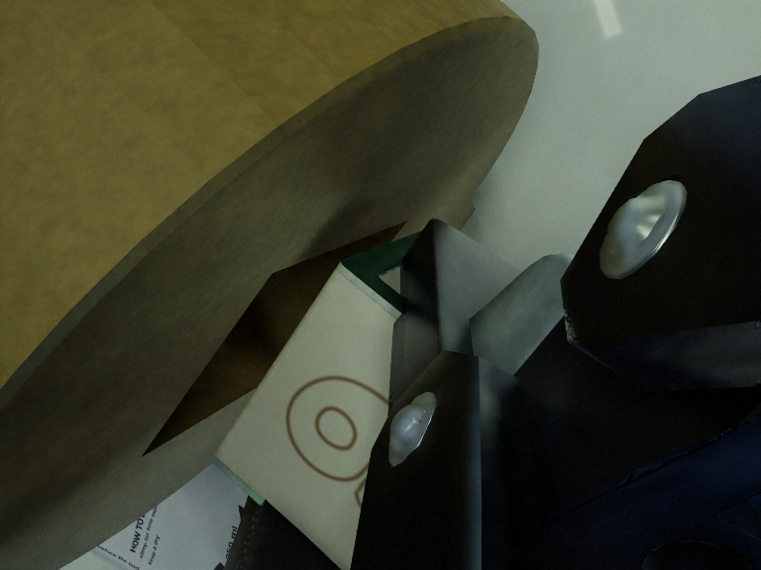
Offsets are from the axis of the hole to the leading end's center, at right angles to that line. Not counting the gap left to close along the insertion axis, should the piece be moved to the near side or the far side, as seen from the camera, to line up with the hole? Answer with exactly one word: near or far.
far
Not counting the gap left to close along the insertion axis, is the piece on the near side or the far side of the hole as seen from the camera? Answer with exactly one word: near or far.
near
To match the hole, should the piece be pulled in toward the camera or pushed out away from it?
Pushed out
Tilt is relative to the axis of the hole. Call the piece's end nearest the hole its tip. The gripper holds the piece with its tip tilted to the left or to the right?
The tip is tilted to the left.
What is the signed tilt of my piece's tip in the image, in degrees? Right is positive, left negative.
-6°
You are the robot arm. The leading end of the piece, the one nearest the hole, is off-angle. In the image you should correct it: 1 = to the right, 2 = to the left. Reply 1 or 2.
1
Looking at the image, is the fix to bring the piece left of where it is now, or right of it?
The fix is to bring it left.
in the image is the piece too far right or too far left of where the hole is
too far right
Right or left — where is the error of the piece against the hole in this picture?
Right
